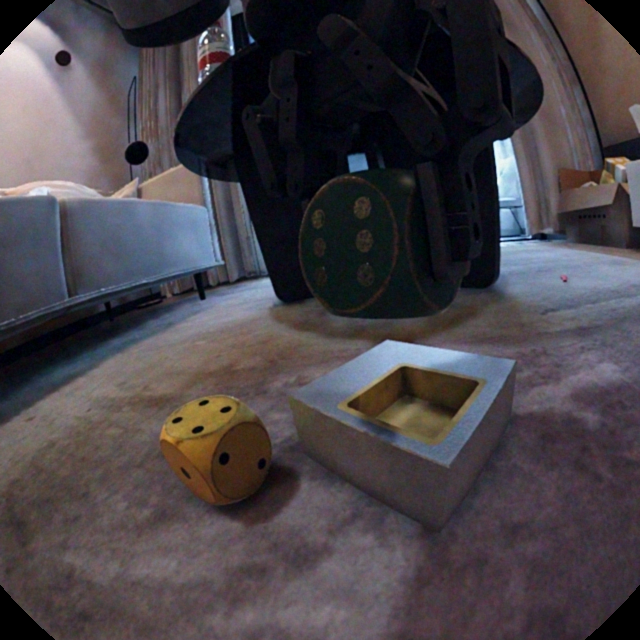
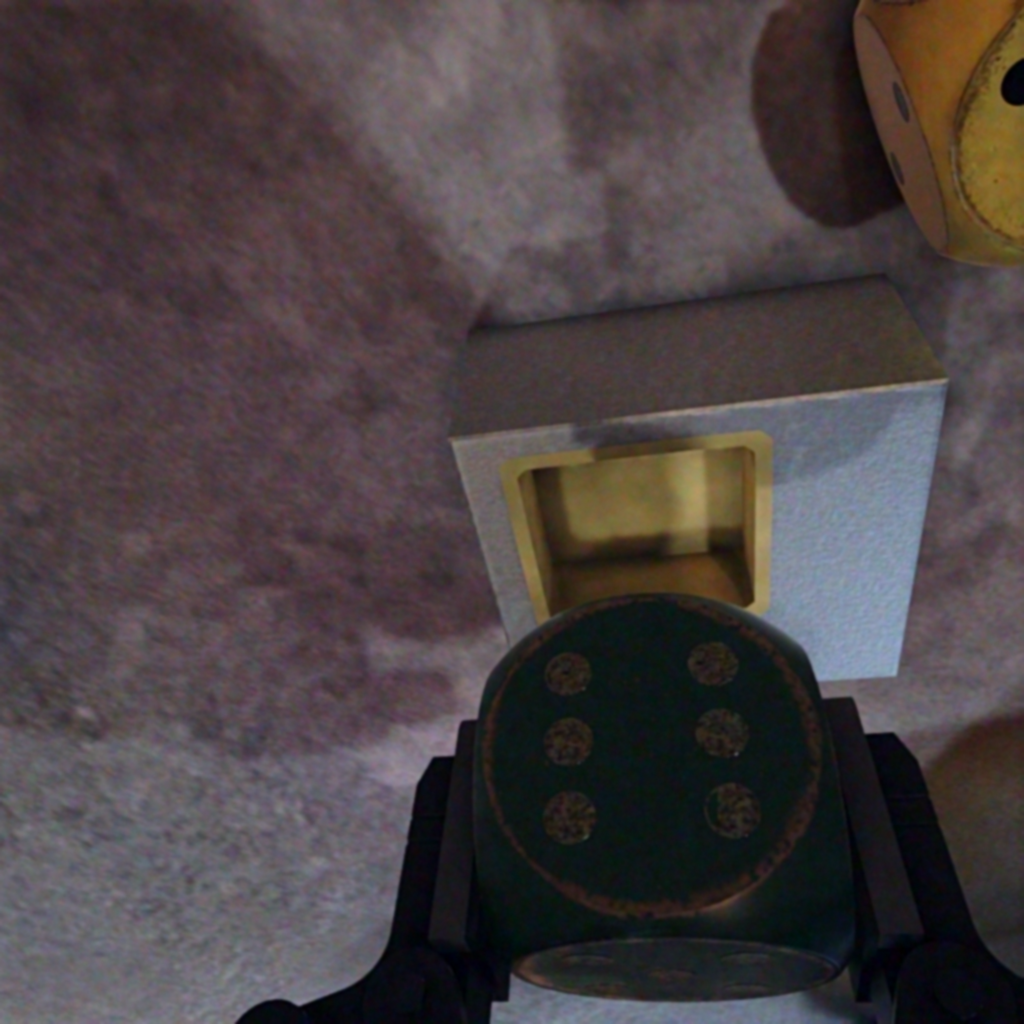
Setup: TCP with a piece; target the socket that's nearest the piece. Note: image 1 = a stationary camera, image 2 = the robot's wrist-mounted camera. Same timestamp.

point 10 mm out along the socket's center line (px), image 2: [645, 574]
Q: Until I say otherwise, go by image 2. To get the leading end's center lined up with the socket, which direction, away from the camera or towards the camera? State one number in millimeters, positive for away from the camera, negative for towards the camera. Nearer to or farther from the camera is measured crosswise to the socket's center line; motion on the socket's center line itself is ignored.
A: 17.0
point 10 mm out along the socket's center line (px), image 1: [414, 377]
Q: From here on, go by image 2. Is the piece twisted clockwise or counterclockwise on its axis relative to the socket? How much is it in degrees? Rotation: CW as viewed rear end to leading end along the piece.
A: counterclockwise, 1°
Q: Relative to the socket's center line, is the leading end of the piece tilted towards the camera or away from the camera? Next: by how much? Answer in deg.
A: towards, 10°
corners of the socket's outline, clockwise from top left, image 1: [343, 405], [402, 364], [481, 381], [434, 440]
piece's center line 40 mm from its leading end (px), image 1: [382, 210]
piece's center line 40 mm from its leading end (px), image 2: [666, 903]
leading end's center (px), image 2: [647, 662]
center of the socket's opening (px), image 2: [642, 543]
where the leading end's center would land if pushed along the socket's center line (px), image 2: [633, 488]
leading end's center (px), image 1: [386, 310]
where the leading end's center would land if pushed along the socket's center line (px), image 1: [396, 412]
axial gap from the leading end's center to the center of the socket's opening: 48.2 mm
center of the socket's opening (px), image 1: [415, 394]
